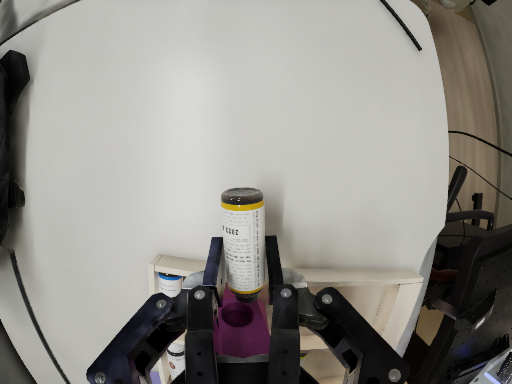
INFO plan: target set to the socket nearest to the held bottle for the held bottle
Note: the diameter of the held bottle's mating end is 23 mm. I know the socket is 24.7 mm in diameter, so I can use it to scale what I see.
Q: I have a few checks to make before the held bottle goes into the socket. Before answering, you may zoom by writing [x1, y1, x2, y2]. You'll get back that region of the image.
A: [130, 150, 360, 380]
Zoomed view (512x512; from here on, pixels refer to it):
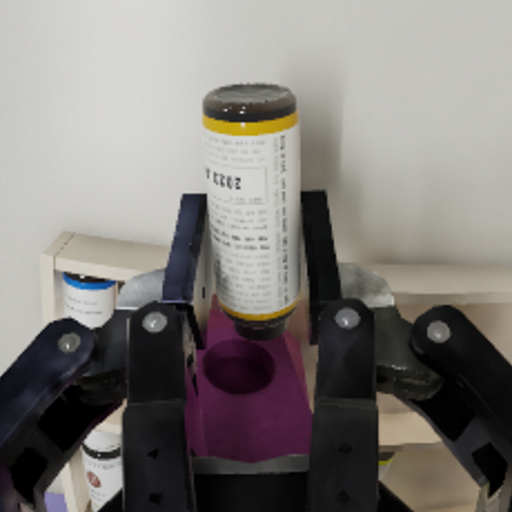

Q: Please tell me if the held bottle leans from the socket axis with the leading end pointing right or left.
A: Right

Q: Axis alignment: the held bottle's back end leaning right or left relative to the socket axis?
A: Left

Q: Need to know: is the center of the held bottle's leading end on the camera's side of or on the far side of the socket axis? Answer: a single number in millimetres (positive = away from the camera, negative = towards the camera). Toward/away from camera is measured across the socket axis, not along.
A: -5.1

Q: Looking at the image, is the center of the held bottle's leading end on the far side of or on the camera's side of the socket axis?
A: Camera's side

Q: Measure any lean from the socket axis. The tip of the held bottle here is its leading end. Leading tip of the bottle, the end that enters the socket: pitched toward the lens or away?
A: Toward the lens

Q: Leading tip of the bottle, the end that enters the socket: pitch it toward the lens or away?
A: Away

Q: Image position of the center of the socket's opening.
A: [238, 365]

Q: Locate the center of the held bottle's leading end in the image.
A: [260, 323]

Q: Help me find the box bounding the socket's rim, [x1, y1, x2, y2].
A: [202, 339, 275, 394]

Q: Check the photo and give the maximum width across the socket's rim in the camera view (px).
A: 74 px

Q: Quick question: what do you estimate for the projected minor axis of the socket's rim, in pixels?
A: 55 px

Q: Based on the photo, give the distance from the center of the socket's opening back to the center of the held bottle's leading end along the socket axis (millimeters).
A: 28.3 mm

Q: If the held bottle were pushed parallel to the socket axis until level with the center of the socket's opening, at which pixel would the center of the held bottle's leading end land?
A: [252, 379]

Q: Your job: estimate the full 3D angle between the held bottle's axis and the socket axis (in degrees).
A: 10.5°
